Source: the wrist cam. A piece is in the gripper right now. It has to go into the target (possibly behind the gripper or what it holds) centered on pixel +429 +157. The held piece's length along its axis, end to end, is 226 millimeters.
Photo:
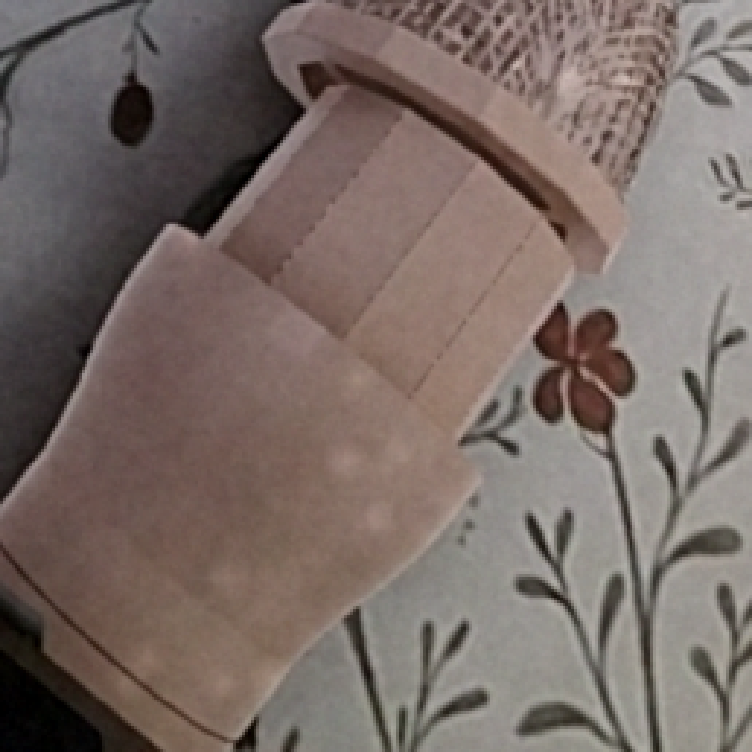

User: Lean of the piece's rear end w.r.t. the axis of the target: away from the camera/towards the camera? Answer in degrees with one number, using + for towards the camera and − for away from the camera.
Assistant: 0
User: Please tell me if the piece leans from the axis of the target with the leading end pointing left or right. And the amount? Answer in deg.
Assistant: right, 4°
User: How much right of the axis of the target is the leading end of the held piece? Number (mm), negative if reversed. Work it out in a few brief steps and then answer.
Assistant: Leading end at [447, 183], target at [429, 157]
Gap along the axis ≈ 2.6 mm
Pushed straight in, it lands at [459, 165]
Its miss has a component of 29.5 px right
Scale that way ≈ 8.24 px/mm
Offset = 29.5 / 8.24 = 3.6 mm
Answer: 3.6
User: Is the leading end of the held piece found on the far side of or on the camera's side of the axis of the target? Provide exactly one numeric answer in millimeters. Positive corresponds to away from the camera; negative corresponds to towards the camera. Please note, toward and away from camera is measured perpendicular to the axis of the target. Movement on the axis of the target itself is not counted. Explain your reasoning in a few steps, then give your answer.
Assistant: Leading end at [447, 183], target at [429, 157]
Gap along the axis ≈ 2.6 mm
Pushed straight in, it lands at [459, 165]
Its miss has a component of 9.8 px towards the camera
Scale that way ≈ 1.95 px/mm
Offset = 9.8 / 1.95 = 5.0 mm
Answer: -5.0
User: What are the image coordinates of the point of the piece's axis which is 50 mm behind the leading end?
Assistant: [179, 537]
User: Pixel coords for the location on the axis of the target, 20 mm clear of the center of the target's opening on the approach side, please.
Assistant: [339, 292]
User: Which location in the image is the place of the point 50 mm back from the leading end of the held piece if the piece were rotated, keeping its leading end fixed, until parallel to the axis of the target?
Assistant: [203, 556]
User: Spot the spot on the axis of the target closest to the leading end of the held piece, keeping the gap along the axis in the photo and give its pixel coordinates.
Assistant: [418, 174]
